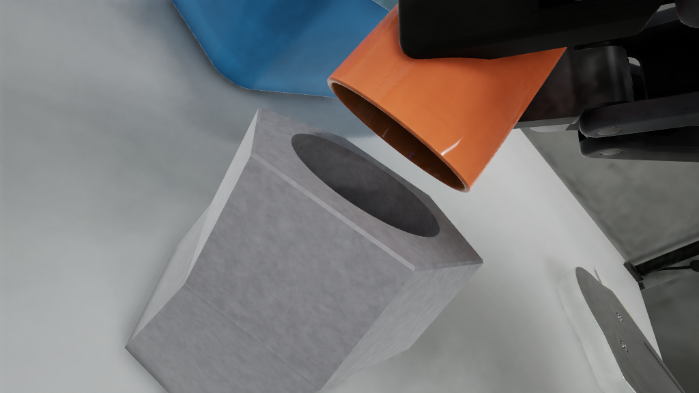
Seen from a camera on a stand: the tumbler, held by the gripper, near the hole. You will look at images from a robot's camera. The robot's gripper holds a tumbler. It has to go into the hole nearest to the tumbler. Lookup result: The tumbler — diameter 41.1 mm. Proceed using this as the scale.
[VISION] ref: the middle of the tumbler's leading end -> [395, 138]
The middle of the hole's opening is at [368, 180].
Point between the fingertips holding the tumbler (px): [414, 62]
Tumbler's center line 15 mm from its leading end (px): [436, 87]
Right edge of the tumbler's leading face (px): [464, 193]
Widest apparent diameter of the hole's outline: 175 px
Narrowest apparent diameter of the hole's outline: 45 px
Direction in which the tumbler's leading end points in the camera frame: [-0.62, 0.78, 0.09]
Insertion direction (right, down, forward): [-0.52, 0.80, 0.31]
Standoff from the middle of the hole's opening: 12.1 mm
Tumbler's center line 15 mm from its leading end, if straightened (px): [433, 81]
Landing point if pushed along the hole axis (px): [368, 180]

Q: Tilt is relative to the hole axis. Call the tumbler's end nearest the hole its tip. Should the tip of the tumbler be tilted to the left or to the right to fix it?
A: The tip should be tilted to the right.

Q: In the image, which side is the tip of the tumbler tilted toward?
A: Left

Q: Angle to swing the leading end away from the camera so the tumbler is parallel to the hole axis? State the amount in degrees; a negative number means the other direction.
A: 13

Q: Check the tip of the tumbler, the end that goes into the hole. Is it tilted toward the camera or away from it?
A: Toward the camera
